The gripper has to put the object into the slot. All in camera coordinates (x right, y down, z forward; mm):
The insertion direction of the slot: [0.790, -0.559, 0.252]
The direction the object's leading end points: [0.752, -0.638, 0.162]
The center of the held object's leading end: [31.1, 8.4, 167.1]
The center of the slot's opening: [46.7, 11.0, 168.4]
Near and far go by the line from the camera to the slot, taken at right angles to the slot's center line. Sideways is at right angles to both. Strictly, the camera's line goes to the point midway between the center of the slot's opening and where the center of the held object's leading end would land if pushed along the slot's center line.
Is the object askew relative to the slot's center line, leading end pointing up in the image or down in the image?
Up
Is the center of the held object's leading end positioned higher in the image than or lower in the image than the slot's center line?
Higher
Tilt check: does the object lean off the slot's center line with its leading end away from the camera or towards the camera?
Towards
